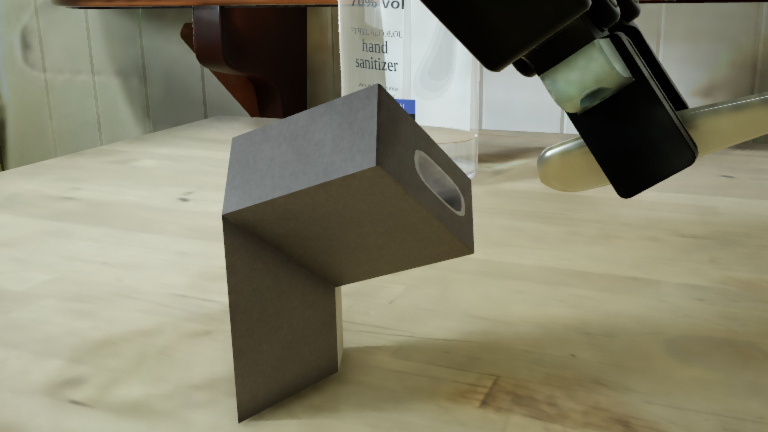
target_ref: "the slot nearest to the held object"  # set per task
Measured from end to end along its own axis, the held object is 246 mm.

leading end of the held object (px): (540,176)
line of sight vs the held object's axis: 73°
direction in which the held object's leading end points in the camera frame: [-0.85, 0.23, 0.48]
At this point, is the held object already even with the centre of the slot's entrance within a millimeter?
no
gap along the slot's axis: 30 mm
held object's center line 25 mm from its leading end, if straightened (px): (628,151)
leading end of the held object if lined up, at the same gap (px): (534,156)
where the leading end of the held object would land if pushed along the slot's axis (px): (447,202)
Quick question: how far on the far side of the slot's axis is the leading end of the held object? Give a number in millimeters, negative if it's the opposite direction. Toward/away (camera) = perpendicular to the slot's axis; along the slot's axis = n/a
1
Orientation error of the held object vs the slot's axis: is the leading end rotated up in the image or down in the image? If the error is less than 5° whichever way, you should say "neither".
neither
